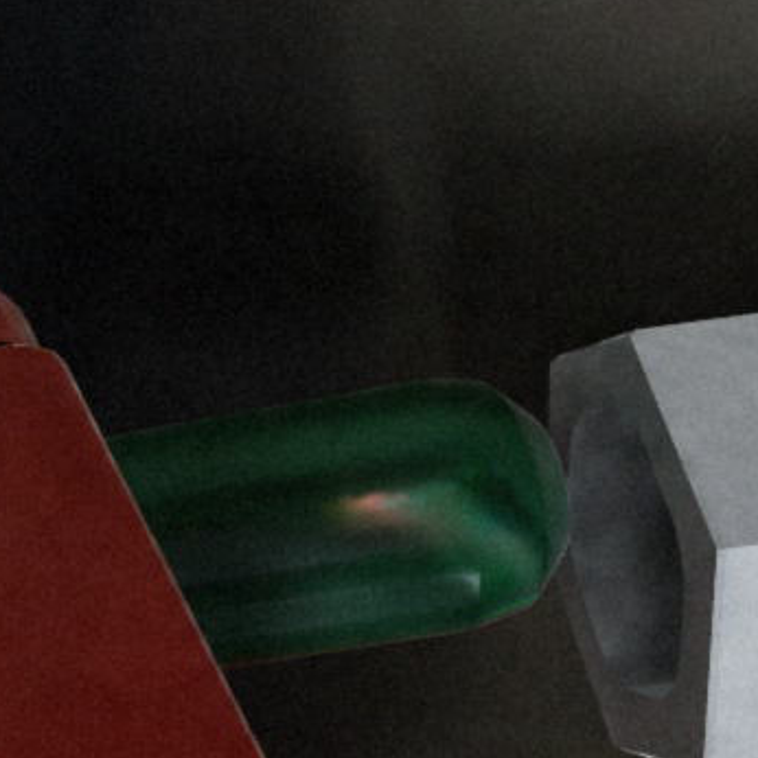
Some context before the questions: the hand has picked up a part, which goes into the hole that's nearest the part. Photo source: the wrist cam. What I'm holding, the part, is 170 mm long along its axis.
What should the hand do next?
Swing the part's rear end 2 degrees up in the image and 4 degrees away from the camera, pivoting on its leading end. Move the part 7 mm down in the image and 4 mm towards the camera. Then guide it straight in.
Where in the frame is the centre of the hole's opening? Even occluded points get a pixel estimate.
(621, 551)
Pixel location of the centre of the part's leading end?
(550, 486)
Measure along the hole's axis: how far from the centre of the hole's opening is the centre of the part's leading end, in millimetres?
4 mm
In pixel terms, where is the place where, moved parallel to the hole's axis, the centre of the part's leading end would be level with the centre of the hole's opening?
(594, 481)
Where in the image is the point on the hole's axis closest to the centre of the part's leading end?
(576, 556)
